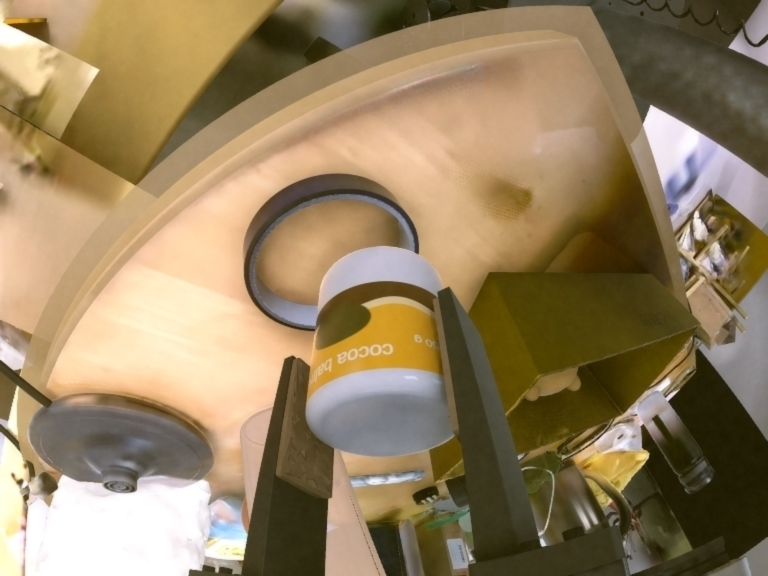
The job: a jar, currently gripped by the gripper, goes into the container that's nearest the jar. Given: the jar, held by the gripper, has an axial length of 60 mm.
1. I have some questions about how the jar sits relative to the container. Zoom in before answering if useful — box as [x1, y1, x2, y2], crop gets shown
[180, 60, 590, 470]
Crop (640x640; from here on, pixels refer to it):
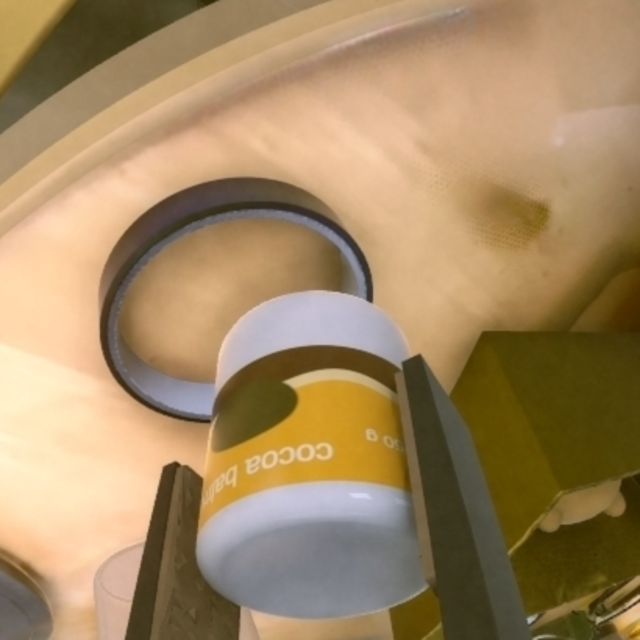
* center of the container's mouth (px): [241, 328]
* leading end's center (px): [314, 365]
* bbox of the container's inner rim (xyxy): [118, 217, 358, 414]
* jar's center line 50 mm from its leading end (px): [323, 533]
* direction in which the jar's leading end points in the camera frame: [-0.04, -0.68, 0.73]
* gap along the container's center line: 21.4 mm
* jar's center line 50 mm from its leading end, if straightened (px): [386, 524]
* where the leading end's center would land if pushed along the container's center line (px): [291, 315]
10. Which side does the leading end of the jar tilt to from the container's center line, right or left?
right
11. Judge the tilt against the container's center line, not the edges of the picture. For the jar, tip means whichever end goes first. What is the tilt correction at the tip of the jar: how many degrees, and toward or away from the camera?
4° toward the camera
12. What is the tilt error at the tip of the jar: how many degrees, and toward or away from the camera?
4° away from the camera
